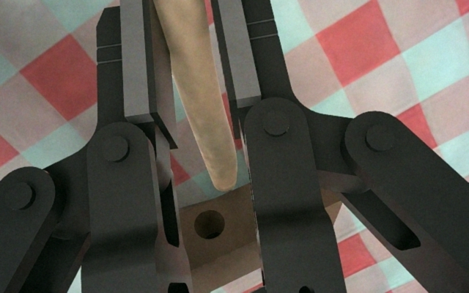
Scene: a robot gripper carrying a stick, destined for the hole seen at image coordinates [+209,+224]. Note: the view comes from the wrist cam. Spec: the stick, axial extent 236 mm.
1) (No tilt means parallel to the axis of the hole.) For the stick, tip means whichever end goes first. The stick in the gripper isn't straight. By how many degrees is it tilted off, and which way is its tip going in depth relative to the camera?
4°, tip away from the camera

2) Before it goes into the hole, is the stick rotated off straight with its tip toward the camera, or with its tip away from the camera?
It's rotated with its tip away from the camera.

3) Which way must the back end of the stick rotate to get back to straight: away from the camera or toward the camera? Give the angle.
Away from the camera, 4°

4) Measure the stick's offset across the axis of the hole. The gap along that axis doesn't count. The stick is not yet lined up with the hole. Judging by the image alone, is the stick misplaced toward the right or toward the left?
Toward the right

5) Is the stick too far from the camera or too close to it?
Too far from the camera, by 17.0 mm.

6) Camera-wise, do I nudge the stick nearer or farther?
nearer

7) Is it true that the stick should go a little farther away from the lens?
No
